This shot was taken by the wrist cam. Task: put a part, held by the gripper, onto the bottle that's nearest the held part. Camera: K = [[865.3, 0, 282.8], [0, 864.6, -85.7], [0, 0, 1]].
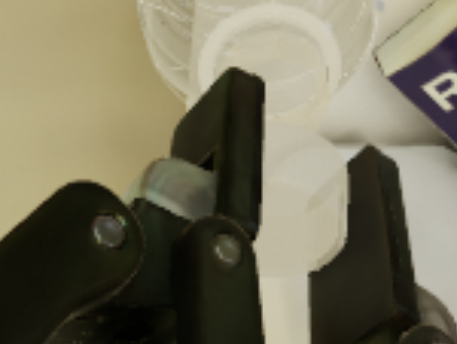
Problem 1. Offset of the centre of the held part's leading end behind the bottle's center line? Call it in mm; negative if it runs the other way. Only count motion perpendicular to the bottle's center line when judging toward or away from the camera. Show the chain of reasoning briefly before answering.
Leading end at (273, 173), bottle at (275, 101)
Gap along the axis ≈ 16.0 mm
Pushed straight on, it lands at (266, 125)
Its miss has a component of 21.5 px away from the viewer
Scale that way ≈ 4.0 px/mm
Offset = 21.5 / 4.0 = 5.4 mm
Final answer: 5.4
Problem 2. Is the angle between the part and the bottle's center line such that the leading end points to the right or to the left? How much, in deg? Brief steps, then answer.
Leading end at (273, 173)
10 mm back along its center line: (269, 216)
If it were straight, that would be at (278, 208)
The difference has a component of 9.8 px to the left
At about 5.44 px/mm, that's 9.8 / 5.44 = 1.8 mm
Its rear end leans asin(1.8 / 10) = 10° that way, so its leading end points to the right
Final answer: right, 10°
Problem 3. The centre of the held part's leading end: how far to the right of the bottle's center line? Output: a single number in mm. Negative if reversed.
-2.7
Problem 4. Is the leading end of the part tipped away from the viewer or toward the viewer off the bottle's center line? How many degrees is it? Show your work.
Leading end at (273, 173)
10 mm back along its center line: (269, 216)
If it were straight, that would be at (278, 208)
The difference has a component of 7.9 px away from the viewer
At about 4.35 px/mm, that's 7.9 / 4.35 = 1.8 mm
Its rear end leans asin(1.8 / 10) = 10° that way, so its leading end points toward the viewer
Final answer: toward, 10°
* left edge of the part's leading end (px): (199, 175)
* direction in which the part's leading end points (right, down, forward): [0.06, -0.54, 0.84]
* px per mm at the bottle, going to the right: 4.8
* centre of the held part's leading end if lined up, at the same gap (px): (283, 148)
